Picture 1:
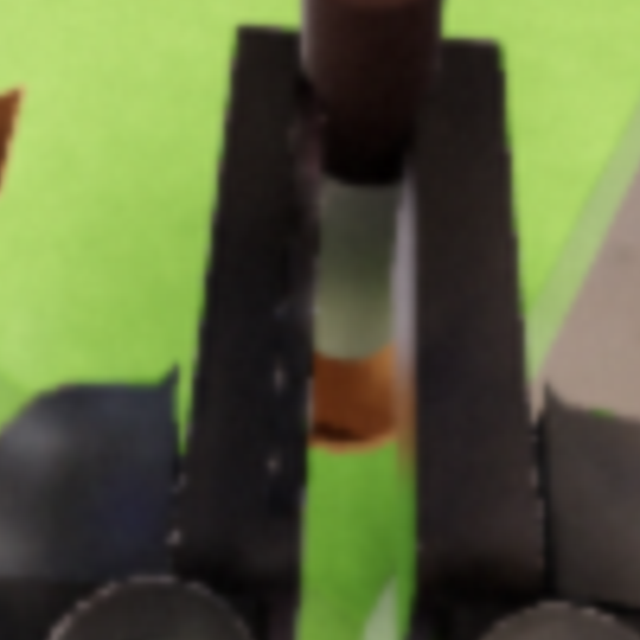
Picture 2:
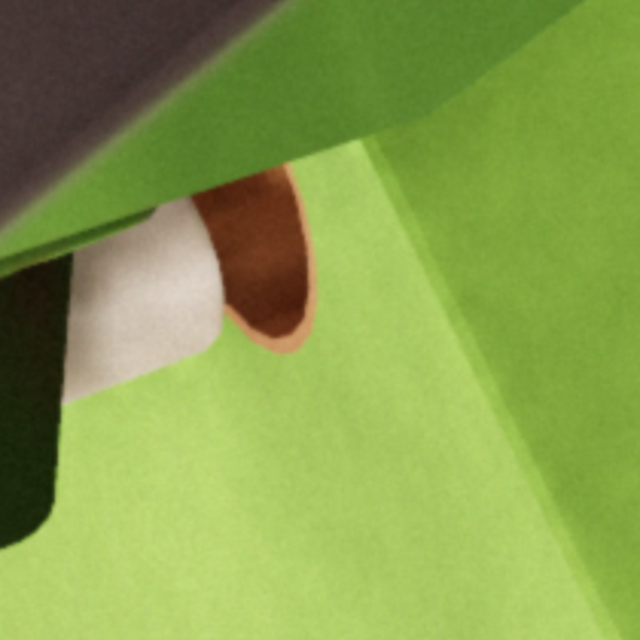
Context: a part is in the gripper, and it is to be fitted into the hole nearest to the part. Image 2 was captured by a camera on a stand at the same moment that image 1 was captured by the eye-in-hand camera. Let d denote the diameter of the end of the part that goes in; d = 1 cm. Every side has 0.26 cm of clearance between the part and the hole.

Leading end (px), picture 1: (346, 310)
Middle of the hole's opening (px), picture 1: (340, 357)
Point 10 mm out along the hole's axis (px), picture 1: (350, 294)
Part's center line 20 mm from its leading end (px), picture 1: (362, 174)
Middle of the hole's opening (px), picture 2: (230, 188)
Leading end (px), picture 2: (178, 249)
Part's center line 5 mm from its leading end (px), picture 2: (88, 283)
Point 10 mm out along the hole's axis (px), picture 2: (47, 256)
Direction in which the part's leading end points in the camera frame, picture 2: [0.85, -0.36, 0.38]
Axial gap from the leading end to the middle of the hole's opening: 2.7 mm
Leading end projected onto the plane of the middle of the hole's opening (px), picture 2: (227, 231)
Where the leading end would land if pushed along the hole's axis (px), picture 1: (343, 327)
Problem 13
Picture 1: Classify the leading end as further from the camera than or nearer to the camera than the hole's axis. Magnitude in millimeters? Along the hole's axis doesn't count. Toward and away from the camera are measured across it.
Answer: Further, 2.9 mm
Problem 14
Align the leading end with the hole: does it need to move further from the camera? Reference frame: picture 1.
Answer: No
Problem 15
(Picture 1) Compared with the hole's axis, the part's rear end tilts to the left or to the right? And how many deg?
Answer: Left, 1°
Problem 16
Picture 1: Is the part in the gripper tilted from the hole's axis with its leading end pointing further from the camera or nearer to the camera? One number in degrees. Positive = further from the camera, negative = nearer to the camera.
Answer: 1
